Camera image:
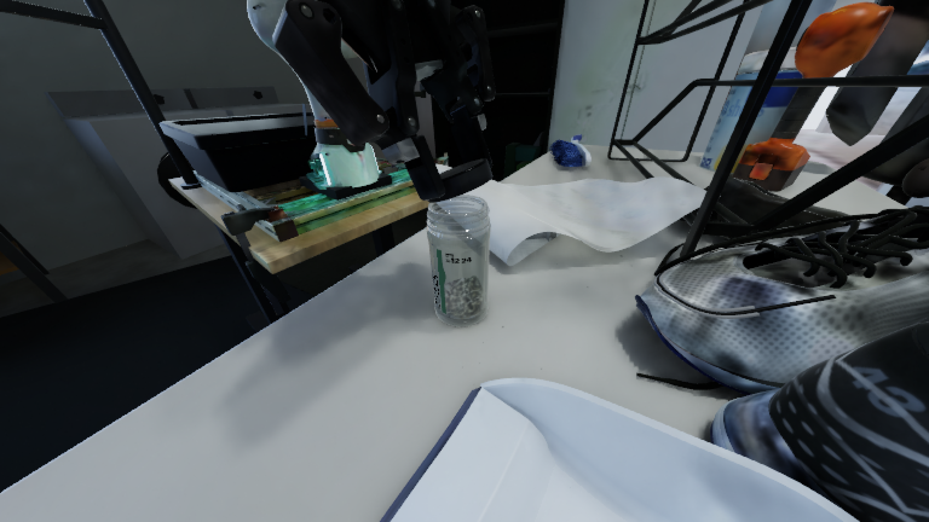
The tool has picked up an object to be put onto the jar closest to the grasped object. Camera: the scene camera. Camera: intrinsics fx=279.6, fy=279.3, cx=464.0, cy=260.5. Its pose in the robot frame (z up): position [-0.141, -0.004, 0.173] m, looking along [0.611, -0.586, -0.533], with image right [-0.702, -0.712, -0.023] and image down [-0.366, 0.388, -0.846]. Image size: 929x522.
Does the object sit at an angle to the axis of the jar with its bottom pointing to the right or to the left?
right

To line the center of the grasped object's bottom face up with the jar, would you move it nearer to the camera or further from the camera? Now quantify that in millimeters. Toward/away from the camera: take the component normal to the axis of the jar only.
Hard to tell from this view: somewhere between 9.0 mm nearer and 2.0 mm further. A closer look or another angle would help.

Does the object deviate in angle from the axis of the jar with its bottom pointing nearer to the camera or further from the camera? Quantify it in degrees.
nearer, 8 deg

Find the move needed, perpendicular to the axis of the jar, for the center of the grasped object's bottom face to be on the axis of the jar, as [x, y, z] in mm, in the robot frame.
[-3.6, 6.1, 0.0]

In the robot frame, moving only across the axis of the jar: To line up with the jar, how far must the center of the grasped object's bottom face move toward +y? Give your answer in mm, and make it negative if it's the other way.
6.1

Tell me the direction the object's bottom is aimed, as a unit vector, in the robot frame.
[-0.32, -0.14, -0.94]

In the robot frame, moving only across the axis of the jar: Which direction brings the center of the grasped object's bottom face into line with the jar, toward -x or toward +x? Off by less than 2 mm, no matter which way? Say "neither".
-x

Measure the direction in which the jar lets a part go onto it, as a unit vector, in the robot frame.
[0.00, 0.00, -1.00]

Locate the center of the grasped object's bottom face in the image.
[459, 188]

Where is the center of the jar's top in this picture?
[457, 203]

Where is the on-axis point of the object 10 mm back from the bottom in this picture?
[455, 175]

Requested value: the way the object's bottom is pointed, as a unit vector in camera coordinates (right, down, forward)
[0.35, 0.85, 0.39]

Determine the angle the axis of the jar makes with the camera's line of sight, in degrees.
69 deg

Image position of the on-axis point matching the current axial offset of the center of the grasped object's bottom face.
[457, 191]

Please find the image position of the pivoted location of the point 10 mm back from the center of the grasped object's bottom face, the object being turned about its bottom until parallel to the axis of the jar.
[459, 174]

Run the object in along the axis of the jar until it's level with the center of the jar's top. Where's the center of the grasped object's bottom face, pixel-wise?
[460, 200]
